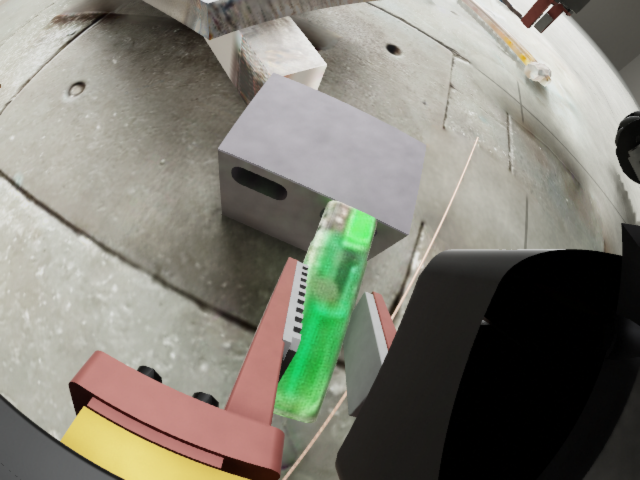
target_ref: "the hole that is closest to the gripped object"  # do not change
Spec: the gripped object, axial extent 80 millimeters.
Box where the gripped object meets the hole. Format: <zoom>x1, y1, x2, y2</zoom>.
<zoom>200, 130, 540, 470</zoom>
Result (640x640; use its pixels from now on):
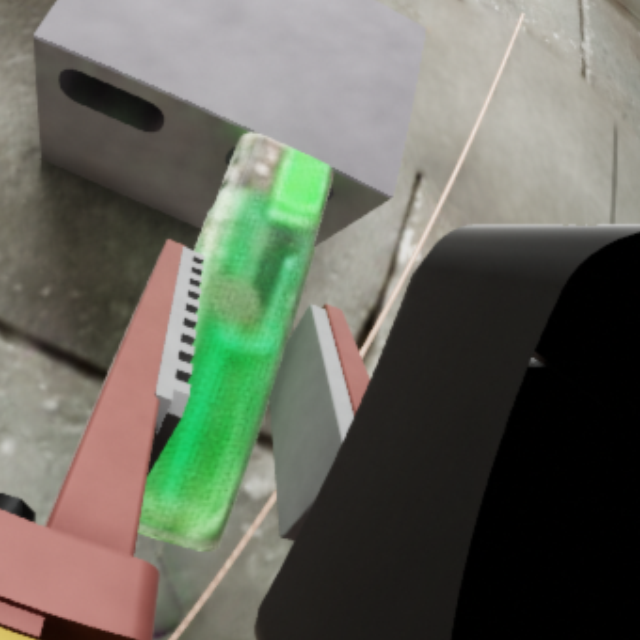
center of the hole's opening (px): (279, 176)
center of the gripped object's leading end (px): (285, 158)
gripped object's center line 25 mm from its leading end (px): (251, 264)
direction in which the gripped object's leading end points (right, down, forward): [0.32, -0.87, 0.38]
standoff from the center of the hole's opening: 0.2 mm
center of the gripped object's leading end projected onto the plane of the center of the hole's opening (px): (286, 157)

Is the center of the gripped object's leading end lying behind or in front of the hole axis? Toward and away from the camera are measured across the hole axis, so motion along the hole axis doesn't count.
in front
